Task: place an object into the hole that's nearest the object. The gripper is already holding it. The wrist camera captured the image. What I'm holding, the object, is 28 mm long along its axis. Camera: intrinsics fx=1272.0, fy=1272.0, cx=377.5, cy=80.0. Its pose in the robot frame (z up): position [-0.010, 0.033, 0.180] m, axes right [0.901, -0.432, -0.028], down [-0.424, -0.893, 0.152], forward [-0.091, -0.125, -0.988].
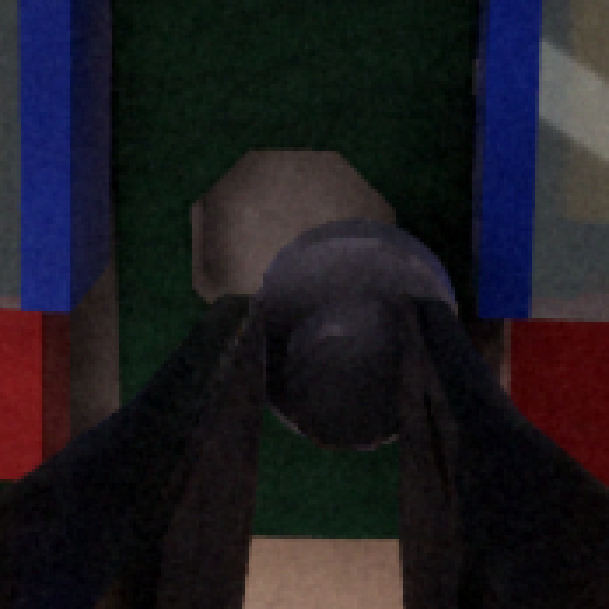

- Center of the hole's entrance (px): (292, 251)
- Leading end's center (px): (355, 315)
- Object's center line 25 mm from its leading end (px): (348, 381)
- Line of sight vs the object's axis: 17°
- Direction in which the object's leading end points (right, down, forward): [0.01, -0.10, 0.99]
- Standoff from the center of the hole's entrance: 18.1 mm
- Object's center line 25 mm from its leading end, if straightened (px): (345, 392)
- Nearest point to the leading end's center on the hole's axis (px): (278, 291)
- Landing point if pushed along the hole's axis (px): (361, 273)
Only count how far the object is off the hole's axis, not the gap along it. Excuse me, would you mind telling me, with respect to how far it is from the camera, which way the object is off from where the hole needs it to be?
Too far from the camera
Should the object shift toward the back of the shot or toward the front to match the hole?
Toward the front
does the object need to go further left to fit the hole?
yes
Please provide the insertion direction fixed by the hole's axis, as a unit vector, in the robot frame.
[0.00, 0.00, -1.00]
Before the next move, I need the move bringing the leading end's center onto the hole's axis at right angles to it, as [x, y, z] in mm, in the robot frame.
[-7.6, 7.1, 0.0]
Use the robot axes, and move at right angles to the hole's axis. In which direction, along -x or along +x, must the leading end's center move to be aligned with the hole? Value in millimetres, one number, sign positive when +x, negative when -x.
-7.6
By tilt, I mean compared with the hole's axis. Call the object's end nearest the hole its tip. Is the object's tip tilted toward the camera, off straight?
No.
